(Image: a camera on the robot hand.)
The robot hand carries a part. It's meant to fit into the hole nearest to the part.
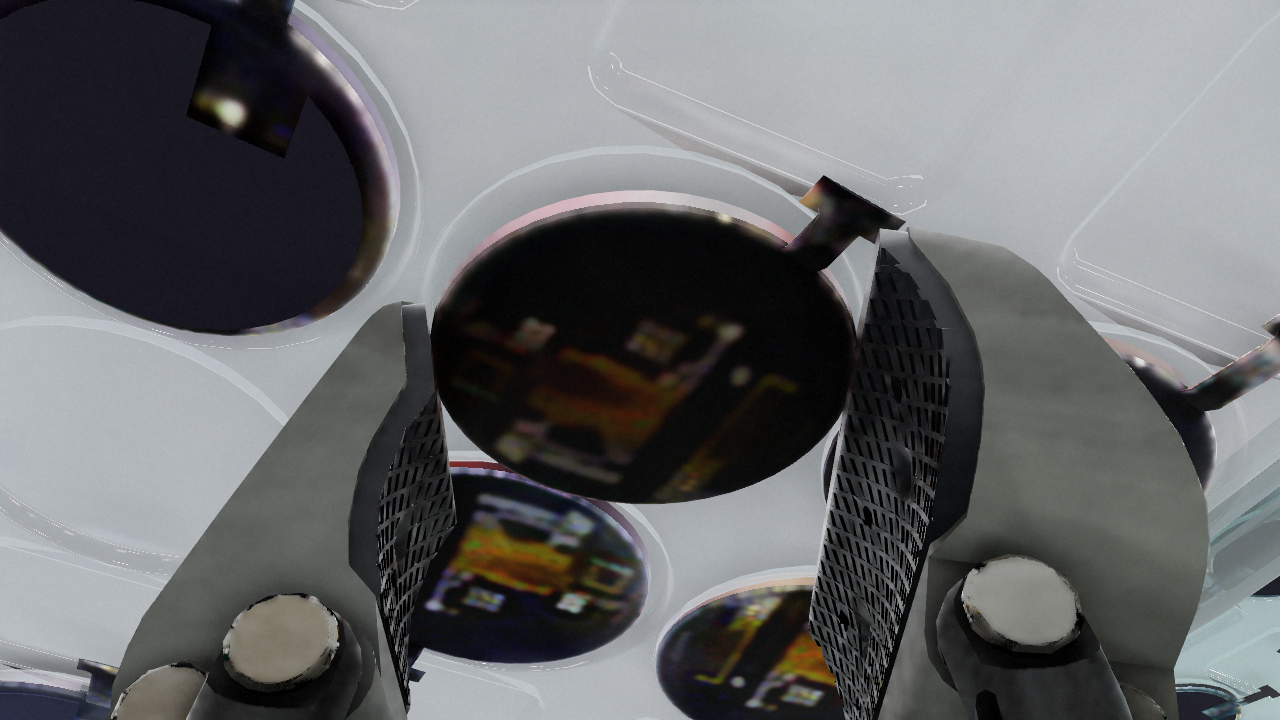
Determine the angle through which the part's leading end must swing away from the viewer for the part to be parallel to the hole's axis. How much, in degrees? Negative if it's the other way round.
1
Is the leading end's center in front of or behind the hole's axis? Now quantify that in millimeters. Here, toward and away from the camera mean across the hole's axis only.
Behind, 0.7 mm
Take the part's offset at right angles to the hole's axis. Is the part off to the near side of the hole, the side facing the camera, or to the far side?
far
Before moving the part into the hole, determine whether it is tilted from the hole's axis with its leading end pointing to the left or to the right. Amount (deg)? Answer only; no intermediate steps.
Left, 3°
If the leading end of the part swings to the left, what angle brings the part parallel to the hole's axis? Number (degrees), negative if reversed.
-3
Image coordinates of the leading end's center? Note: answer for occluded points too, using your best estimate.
[643, 355]
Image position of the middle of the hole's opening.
[643, 334]
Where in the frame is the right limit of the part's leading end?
[851, 368]
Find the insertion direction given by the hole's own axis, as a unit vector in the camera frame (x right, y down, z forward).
[0.07, -0.70, 0.71]
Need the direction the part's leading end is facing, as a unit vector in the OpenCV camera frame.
[0.02, -0.72, 0.70]
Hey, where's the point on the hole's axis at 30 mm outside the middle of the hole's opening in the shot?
[619, 558]
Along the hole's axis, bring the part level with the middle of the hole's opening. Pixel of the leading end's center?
[644, 339]
